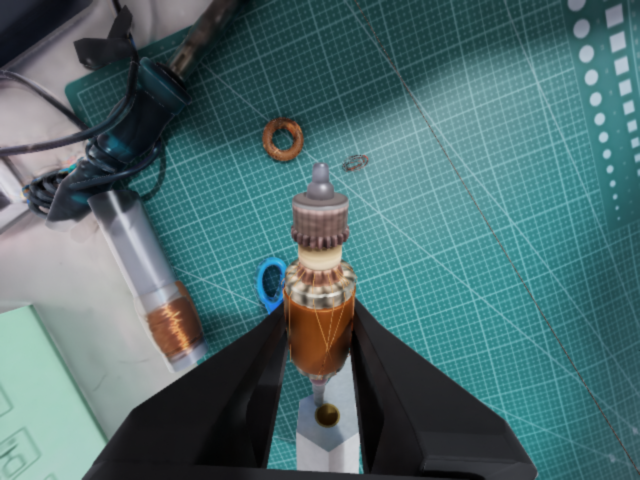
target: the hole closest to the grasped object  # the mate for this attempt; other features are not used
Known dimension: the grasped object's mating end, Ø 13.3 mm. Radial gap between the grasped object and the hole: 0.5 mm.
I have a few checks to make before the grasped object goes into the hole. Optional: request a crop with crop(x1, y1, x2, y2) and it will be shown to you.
crop(250, 310, 400, 460)
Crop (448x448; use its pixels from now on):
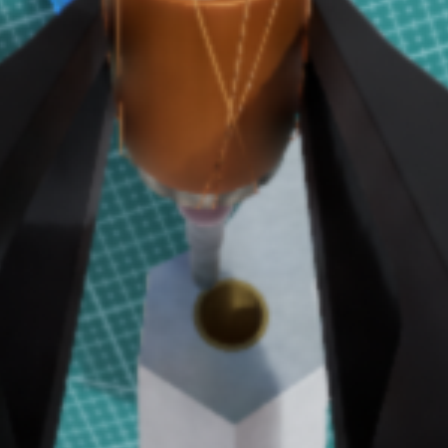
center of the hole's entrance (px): [230, 312]
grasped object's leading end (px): [205, 276]
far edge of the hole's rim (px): [230, 283]
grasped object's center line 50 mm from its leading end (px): [206, 137]
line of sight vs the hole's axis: 43 degrees
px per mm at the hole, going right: 4.5
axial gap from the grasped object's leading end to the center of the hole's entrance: 7 mm
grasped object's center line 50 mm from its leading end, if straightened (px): [203, 68]
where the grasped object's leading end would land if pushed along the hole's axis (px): [205, 302]
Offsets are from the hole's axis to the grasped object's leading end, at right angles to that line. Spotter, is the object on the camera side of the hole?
No
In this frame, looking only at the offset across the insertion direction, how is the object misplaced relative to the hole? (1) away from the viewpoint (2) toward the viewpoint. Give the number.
1
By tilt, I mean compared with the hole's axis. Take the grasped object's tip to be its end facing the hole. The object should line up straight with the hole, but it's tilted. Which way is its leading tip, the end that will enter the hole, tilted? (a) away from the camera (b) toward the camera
a
